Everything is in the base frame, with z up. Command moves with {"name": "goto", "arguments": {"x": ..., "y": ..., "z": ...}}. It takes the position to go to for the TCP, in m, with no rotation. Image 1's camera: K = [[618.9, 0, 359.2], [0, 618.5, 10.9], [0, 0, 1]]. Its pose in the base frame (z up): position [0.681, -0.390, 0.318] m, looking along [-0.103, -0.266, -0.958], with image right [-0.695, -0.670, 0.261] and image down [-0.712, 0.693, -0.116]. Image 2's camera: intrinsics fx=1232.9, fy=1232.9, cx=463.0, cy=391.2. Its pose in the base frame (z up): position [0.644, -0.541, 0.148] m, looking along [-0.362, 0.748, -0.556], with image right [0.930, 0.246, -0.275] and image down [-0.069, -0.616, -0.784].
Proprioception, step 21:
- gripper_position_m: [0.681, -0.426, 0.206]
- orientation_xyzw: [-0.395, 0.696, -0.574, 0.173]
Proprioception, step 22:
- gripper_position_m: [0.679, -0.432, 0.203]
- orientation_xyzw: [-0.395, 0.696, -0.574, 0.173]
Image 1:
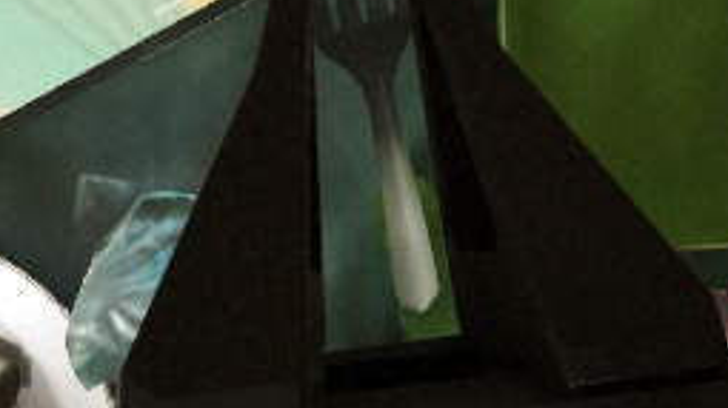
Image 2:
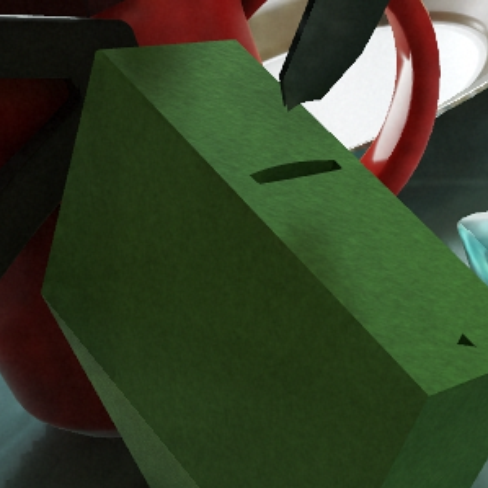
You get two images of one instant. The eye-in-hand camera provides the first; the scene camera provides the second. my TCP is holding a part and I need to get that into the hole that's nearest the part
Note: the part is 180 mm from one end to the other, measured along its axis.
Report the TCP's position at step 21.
[0.681, -0.426, 0.206]
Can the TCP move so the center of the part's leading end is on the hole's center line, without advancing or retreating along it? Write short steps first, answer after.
Now at [0.679, -0.432, 0.203]
Move by [0.003, -0.007, -0.002]
x: 0.679 + 0.003 = 0.682
y: -0.432 - 0.007 = -0.439
z: 0.203 - 0.002 = 0.201
So: {"name": "goto", "arguments": {"x": 0.682, "y": -0.439, "z": 0.201}}
